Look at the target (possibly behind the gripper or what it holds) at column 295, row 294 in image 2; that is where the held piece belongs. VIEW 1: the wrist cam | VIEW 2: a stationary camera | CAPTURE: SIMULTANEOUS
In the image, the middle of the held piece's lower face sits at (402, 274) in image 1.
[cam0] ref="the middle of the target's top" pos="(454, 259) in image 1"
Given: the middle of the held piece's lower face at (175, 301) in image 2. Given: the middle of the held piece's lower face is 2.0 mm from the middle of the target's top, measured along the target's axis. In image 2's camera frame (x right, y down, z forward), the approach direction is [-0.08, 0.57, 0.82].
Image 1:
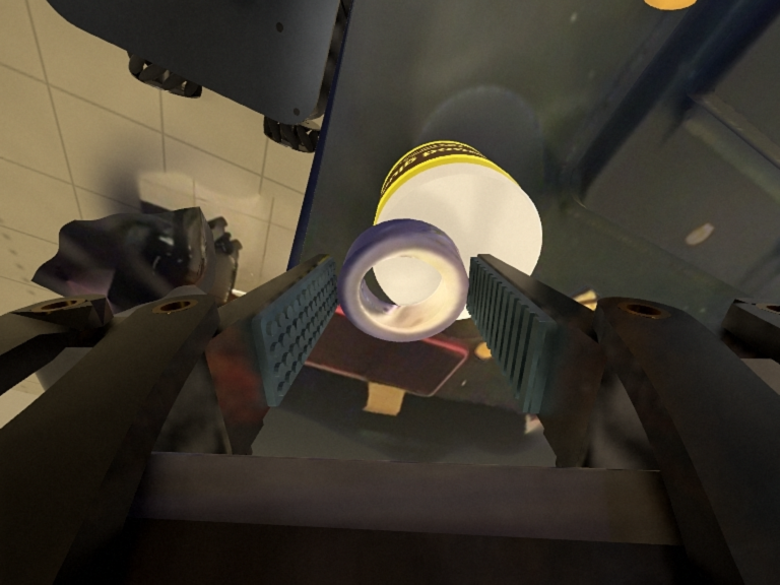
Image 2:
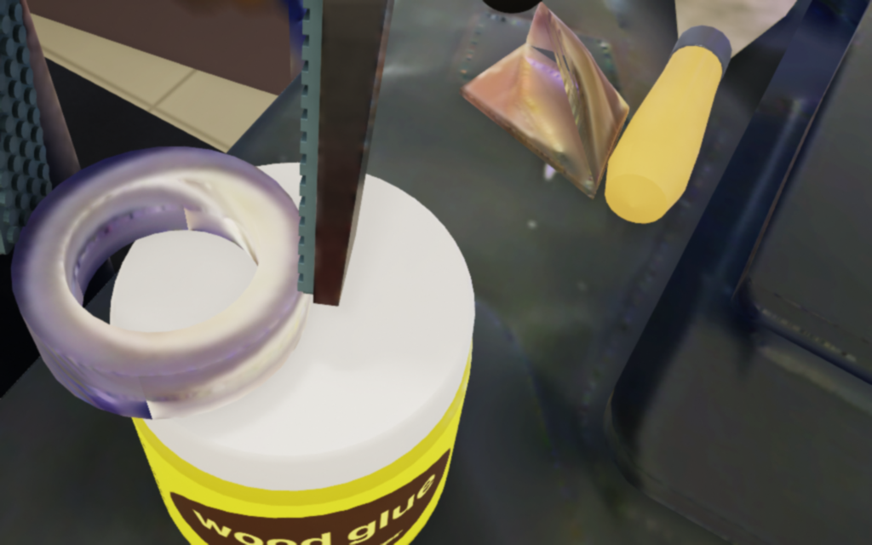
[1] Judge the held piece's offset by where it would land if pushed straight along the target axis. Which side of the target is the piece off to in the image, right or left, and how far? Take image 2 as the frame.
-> Left, 24.2 mm
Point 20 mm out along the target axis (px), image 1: (461, 284)
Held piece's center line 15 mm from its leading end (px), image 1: (402, 293)
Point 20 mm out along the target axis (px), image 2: (292, 236)
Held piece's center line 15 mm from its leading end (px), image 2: (165, 257)
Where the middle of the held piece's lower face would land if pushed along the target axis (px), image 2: (176, 306)
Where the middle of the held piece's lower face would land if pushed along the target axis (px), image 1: (402, 272)

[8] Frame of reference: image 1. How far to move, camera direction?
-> 2.6 mm toward the camera.
